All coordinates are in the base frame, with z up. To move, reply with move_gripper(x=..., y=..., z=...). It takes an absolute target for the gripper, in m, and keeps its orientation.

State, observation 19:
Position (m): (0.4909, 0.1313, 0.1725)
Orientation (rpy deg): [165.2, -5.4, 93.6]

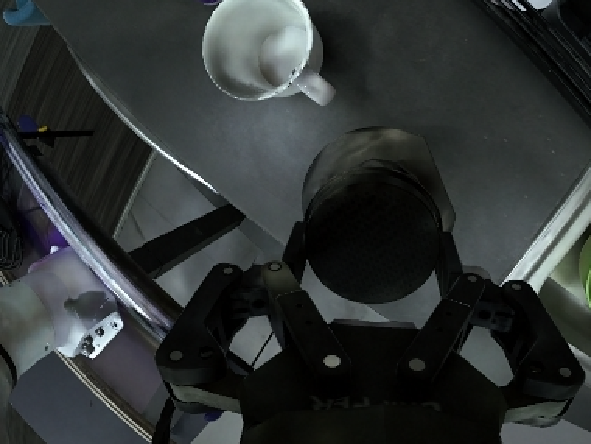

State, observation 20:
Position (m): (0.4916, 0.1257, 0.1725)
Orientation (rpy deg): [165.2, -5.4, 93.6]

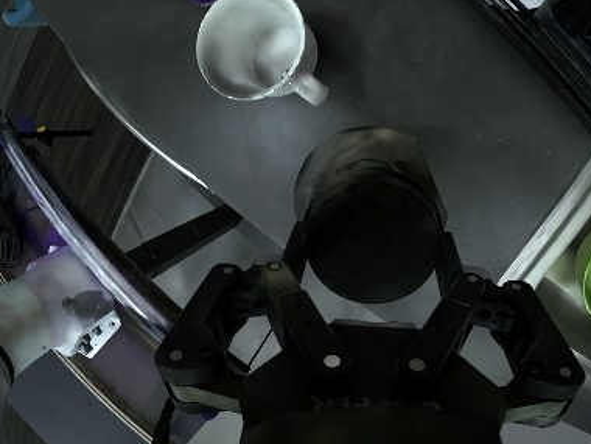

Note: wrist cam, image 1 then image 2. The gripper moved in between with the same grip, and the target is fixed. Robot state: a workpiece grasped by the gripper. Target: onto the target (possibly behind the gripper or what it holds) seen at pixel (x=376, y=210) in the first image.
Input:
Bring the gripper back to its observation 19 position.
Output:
move_gripper(x=0.4909, y=0.1313, z=0.1725)
